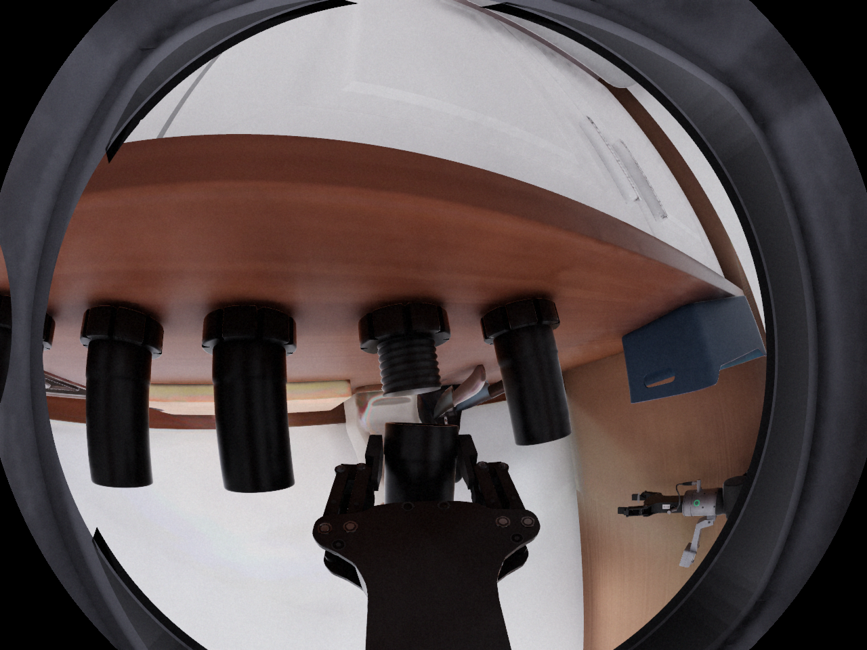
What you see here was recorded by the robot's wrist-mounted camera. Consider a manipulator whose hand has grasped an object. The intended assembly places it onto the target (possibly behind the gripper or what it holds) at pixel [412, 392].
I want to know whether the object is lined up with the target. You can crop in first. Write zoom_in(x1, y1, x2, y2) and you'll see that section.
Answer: zoom_in(300, 330, 490, 520)
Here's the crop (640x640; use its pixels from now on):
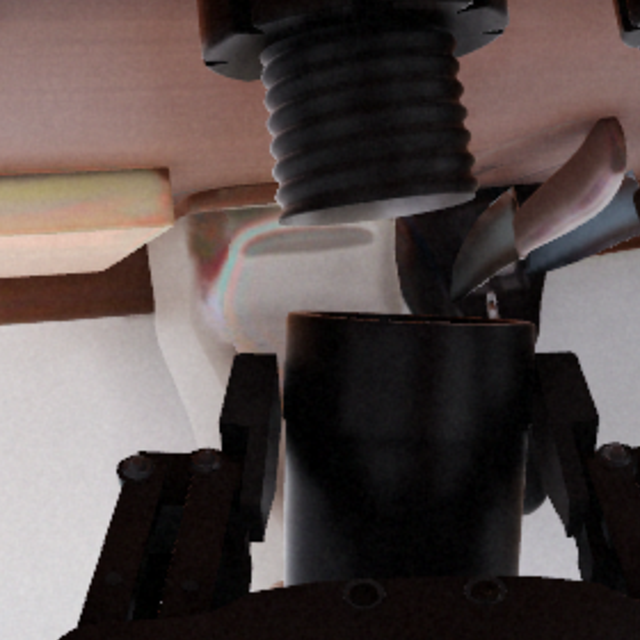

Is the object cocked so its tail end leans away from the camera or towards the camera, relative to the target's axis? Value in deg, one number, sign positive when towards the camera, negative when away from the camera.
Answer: -1

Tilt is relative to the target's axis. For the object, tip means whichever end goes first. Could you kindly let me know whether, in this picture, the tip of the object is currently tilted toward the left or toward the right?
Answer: The tip is tilted toward the right.

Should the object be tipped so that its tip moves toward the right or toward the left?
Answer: Its tip should move toward the left.

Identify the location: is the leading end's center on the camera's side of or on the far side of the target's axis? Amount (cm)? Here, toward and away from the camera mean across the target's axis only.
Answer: Hard to tell from this view: somewhere between 1.0 cm to the camera's side and 0.8 cm to the far side. A closer look or another angle would help.
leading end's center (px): (411, 317)
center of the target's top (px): (378, 211)
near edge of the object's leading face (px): (412, 322)
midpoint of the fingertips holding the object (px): (406, 398)
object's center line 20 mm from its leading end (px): (406, 429)
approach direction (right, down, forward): [-0.15, -0.94, 0.29]
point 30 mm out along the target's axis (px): (403, 380)
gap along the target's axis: 1.9 cm
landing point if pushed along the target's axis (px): (395, 210)
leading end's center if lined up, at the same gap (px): (394, 320)
